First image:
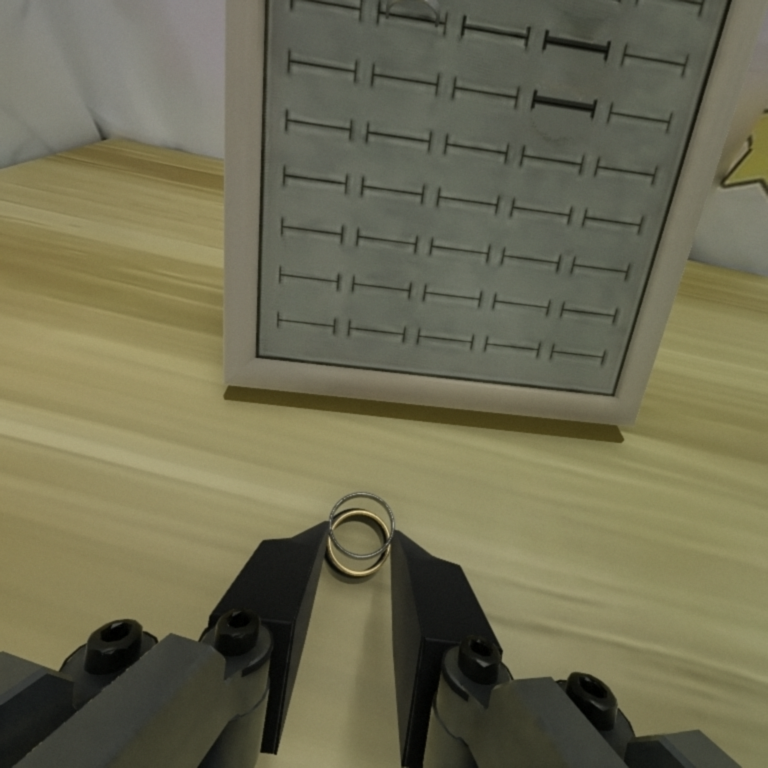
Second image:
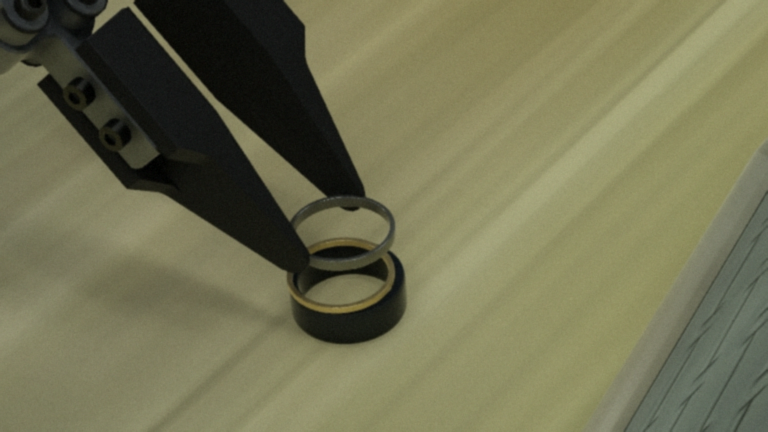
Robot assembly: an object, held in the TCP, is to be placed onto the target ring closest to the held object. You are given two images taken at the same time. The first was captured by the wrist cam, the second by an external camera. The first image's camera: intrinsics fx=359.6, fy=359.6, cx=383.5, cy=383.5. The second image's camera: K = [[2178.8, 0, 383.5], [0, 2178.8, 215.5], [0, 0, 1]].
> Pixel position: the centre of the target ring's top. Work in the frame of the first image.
(359, 539)

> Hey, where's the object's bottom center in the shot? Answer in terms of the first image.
(361, 525)

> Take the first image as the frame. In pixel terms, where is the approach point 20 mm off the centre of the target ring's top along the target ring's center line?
(365, 513)

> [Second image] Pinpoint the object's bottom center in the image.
(342, 236)

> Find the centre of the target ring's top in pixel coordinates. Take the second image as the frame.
(340, 271)

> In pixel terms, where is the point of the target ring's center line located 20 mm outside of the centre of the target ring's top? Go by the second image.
(332, 191)

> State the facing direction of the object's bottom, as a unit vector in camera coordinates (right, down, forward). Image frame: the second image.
[0.07, 0.79, 0.61]

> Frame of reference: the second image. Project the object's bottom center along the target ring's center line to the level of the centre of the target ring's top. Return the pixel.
(345, 271)

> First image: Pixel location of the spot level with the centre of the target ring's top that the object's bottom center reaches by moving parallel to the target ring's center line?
(359, 536)

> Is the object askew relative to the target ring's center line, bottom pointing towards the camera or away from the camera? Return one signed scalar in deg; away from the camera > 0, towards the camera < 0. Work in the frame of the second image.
-1

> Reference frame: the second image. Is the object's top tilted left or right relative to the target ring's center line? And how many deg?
0 degrees

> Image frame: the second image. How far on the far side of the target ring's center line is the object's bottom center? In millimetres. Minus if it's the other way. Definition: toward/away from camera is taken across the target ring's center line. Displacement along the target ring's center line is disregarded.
-0.3

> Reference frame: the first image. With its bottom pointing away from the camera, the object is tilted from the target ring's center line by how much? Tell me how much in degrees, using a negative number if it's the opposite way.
1

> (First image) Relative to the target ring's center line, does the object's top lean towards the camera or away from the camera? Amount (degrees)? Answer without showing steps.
Towards, 1 degree
